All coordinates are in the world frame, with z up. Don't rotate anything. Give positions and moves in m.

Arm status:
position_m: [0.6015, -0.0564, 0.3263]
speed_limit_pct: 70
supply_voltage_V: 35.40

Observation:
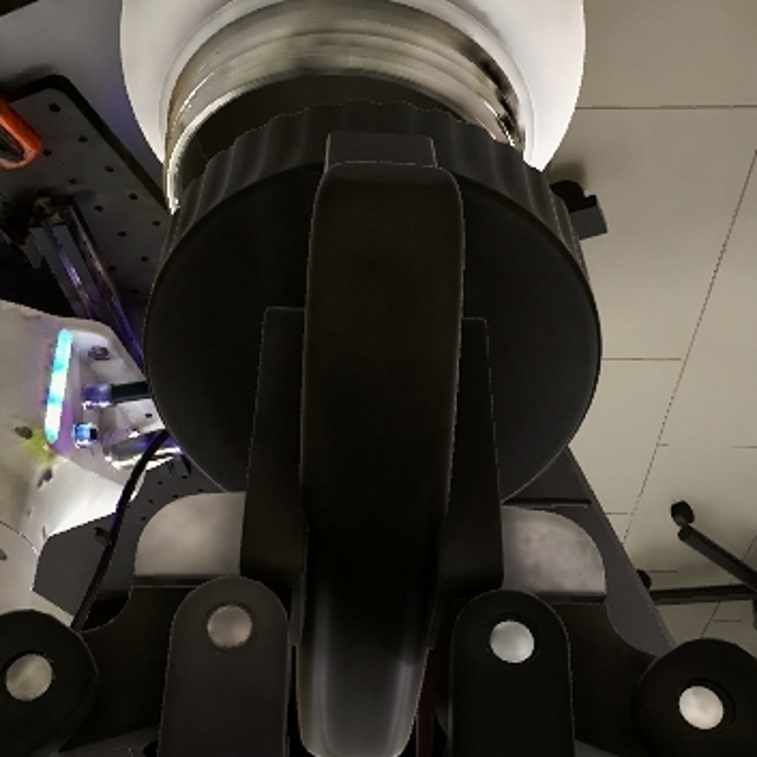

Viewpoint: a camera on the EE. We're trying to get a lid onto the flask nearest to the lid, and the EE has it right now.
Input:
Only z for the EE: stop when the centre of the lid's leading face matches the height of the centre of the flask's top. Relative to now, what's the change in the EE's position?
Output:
[0.0000, 0.0000, -0.0199]
